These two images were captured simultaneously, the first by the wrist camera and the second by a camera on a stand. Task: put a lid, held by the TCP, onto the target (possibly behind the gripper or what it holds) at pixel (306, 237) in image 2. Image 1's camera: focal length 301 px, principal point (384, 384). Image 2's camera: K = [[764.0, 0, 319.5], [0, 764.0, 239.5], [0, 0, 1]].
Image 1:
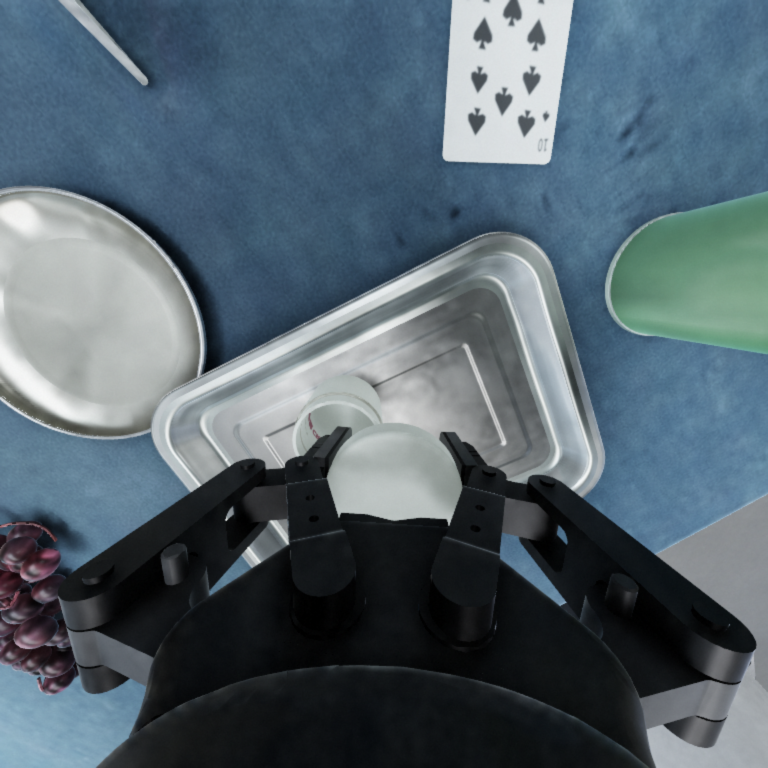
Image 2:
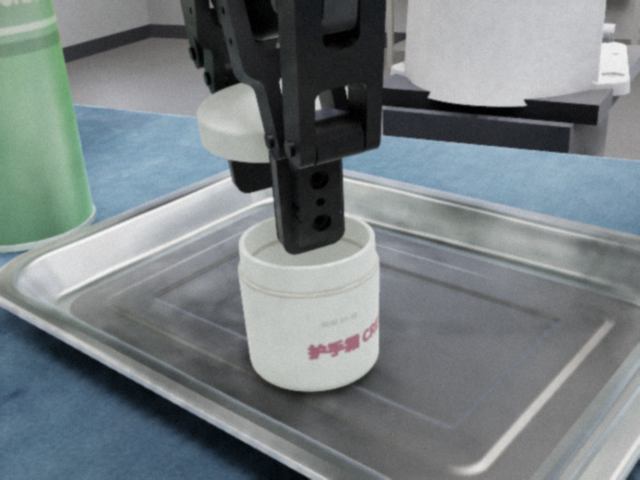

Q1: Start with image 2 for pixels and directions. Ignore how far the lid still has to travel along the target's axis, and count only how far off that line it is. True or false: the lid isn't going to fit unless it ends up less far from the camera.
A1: True
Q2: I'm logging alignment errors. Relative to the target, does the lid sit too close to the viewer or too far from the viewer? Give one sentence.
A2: It sits too far from the viewer.
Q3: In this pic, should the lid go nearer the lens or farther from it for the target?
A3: Nearer
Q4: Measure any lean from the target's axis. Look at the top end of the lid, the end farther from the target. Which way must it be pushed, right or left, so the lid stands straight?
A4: Right
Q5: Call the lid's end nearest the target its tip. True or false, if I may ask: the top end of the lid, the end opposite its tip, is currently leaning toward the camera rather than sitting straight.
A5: True
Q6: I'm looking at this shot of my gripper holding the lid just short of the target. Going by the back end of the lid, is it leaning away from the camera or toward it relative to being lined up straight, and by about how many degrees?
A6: Toward the camera, 5.7°
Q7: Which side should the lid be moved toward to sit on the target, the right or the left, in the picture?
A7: right
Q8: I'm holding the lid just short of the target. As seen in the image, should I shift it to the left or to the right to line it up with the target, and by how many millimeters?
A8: To the right, 6.9 mm
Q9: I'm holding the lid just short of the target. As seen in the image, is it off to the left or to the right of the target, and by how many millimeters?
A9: To the left, 6.9 mm
